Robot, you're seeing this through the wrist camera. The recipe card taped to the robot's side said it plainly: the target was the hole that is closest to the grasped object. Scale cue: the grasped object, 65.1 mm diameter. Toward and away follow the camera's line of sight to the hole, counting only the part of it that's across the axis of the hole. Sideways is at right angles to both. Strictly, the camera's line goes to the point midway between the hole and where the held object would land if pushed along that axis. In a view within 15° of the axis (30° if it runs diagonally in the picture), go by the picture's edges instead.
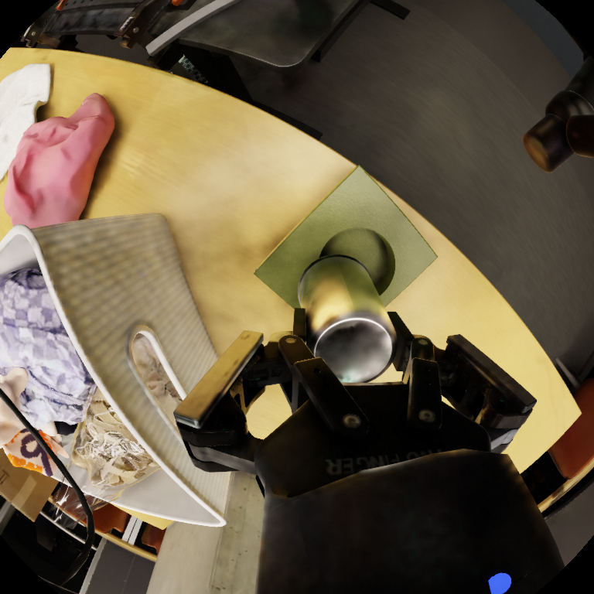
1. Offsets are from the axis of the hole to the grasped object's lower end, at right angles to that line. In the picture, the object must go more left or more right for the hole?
More right
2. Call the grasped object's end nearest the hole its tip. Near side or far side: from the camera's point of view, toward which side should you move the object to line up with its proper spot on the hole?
Near side
